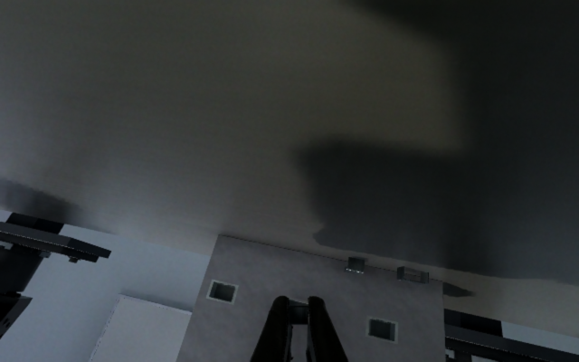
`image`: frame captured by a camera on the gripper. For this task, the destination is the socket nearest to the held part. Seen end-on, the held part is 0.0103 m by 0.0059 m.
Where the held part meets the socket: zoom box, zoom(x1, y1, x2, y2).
zoom(260, 260, 360, 360)
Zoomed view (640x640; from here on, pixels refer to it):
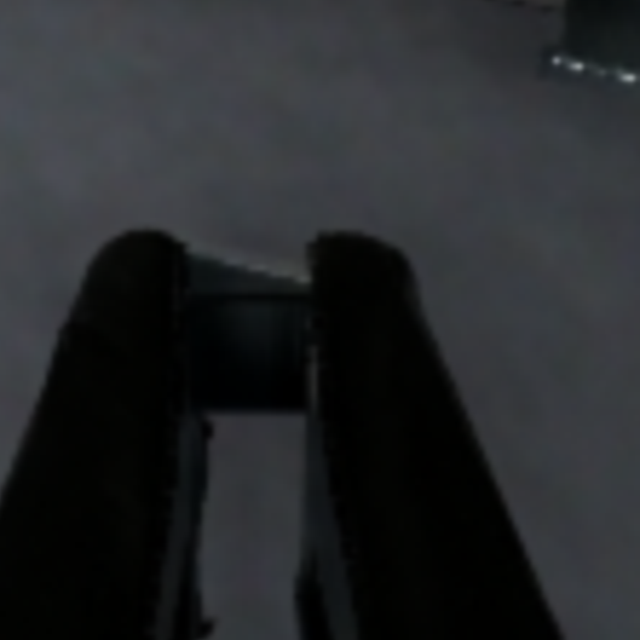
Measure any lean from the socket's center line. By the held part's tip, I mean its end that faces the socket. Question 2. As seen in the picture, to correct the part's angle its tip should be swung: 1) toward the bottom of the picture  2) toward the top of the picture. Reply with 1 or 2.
1
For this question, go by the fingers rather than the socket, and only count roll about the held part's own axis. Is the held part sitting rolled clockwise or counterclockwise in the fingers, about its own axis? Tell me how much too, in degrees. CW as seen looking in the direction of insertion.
Counterclockwise, 1.0 degrees
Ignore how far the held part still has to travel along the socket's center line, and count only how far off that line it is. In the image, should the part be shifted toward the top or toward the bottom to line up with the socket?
Toward the top
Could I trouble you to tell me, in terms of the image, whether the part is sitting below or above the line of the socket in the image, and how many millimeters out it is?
Below, 1.8 mm
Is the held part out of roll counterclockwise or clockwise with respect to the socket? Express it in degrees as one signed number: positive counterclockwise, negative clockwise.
12.0
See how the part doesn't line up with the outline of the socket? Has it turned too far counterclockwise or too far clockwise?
counterclockwise
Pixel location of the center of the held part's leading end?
(245, 346)
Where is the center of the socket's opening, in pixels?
(251, 319)
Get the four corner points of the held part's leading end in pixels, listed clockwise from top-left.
(159, 291), (330, 291), (333, 402), (159, 402)
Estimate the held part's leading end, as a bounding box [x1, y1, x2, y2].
[159, 291, 333, 402]
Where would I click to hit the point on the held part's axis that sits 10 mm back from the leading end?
(247, 361)
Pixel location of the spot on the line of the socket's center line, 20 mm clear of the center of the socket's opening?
(249, 315)
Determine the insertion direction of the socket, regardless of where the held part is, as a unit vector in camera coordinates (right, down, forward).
[0.04, 0.45, 0.89]
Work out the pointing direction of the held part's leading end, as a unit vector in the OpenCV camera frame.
[0.02, 0.38, 0.93]
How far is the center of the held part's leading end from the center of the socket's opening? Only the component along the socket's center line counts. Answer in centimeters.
Can't tell exactly from nearly end-on: about 1.90 to 3.40 cm. A side view would settle it.
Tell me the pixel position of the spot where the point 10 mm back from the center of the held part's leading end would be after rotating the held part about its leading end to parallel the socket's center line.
(243, 346)
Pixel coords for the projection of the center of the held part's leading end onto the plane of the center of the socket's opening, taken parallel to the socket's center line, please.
(248, 346)
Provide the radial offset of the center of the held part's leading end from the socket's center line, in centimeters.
0.18 cm
